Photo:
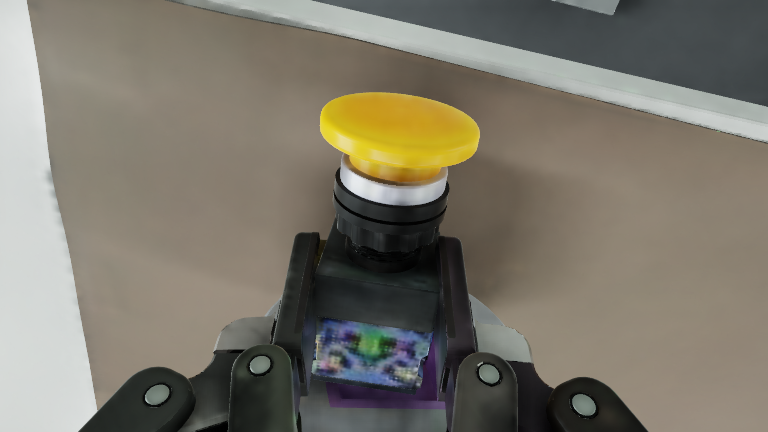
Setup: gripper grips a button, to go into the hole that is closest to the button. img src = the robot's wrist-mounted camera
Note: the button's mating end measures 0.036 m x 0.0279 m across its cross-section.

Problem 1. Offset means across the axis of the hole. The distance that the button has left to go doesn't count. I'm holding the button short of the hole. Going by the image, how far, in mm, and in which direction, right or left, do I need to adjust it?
7.9 mm, right
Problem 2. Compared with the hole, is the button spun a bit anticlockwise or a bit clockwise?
clockwise
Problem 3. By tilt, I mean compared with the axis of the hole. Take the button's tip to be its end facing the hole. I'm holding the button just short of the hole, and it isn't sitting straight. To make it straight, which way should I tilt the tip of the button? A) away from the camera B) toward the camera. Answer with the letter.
A
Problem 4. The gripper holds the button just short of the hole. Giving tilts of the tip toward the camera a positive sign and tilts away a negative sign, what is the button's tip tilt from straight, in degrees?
+5°
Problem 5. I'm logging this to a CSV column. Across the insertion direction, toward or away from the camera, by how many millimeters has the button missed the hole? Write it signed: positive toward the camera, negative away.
5.5
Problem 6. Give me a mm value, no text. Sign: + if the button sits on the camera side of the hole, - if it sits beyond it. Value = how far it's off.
5.5
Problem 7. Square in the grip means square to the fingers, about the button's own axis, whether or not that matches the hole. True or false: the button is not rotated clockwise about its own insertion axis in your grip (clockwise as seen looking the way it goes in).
False
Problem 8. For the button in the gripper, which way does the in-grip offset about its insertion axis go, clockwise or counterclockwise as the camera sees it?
clockwise
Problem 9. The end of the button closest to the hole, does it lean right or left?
It leans right.
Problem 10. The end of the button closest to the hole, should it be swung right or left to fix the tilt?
It should be swung left.
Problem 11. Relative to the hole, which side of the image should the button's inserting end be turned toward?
Left
